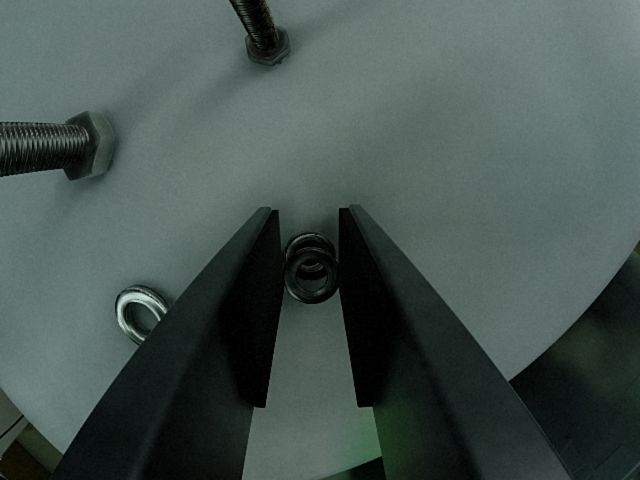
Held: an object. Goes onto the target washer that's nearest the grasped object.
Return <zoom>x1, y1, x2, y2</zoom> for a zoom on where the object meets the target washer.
<zoom>240, 180, 380, 320</zoom>
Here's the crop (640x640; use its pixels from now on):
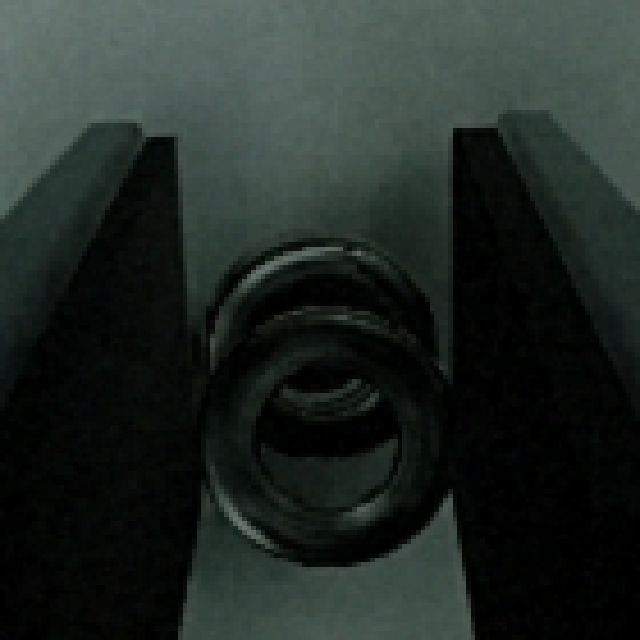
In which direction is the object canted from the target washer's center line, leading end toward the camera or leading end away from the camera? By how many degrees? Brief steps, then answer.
If it were straight, the object would be seen about 22° from end-on
It's seen about 12° from end-on
Its rear end leans 22 - 12 = 10° toward the camera, so its leading end points away from the camera
Answer: Away, 10 degrees
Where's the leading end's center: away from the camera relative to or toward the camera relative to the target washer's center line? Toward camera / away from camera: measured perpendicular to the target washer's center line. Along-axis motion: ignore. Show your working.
Leading end at (328, 436), target washer at (321, 354)
Gap along the axis ≈ 12.2 mm
Pushed straight on, it lands at (331, 381)
Its miss has a component of 25.4 px away from the camera
Scale that way ≈ 11.25 px/mm
Offset = 25.4 / 11.25 = 2.3 mm
Answer: Away
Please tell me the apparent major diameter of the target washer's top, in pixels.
235 px
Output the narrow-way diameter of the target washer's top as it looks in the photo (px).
220 px
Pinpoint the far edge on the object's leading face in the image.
(320, 560)
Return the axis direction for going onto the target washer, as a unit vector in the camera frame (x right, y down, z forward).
[-0.01, -0.26, 0.96]
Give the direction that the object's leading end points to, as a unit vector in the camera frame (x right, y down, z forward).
[-0.02, -0.09, 1.00]
